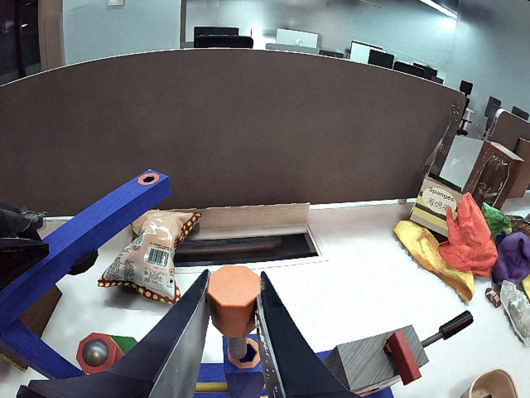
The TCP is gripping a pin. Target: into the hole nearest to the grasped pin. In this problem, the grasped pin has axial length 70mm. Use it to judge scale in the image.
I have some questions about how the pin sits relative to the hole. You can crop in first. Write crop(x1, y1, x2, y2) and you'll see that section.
crop(190, 298, 290, 398)
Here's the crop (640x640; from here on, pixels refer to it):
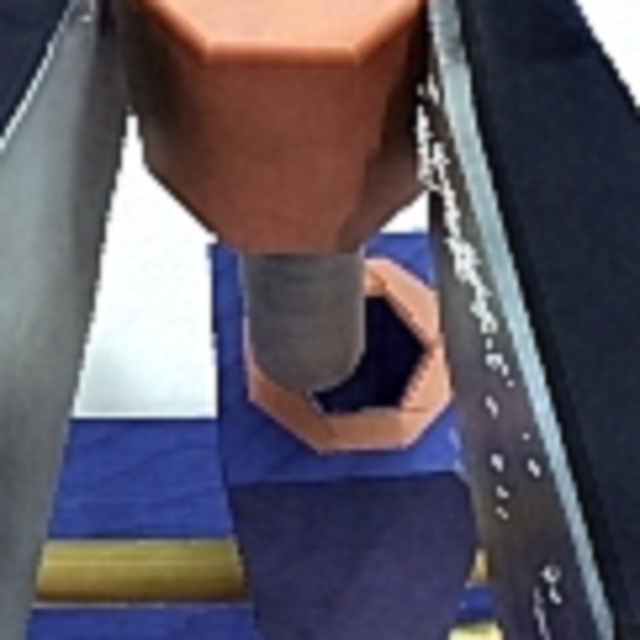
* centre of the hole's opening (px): (353, 352)
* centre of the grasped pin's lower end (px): (307, 362)
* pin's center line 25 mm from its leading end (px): (300, 248)
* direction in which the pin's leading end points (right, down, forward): [-0.06, 0.83, 0.55]
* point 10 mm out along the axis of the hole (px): (354, 315)
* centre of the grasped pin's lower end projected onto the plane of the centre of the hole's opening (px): (308, 376)
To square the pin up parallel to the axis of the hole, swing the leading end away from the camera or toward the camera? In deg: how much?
2.1° away
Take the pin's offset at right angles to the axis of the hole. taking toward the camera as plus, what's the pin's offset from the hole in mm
+3 mm
